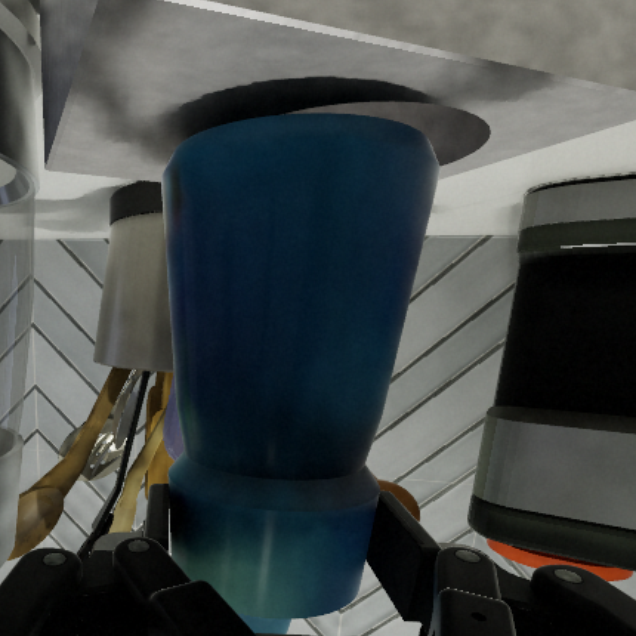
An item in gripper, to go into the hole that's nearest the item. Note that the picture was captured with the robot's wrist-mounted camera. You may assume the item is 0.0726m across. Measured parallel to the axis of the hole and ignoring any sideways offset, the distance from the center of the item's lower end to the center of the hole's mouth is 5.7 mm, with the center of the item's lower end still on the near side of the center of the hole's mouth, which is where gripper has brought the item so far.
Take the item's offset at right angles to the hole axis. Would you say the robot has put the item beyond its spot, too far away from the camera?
No
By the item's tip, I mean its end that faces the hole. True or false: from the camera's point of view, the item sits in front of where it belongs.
True
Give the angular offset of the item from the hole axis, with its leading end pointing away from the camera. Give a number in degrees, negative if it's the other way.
0
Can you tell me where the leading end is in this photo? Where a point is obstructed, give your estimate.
(294, 159)
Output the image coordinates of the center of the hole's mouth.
(345, 151)
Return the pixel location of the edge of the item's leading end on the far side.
(297, 189)
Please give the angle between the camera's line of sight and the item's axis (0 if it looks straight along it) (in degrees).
75 deg
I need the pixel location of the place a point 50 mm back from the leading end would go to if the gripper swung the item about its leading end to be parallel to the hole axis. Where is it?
(280, 346)
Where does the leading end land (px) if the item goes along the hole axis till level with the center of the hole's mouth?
(296, 136)
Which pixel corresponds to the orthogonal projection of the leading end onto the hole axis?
(343, 173)
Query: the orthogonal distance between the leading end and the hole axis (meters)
0.0212 m
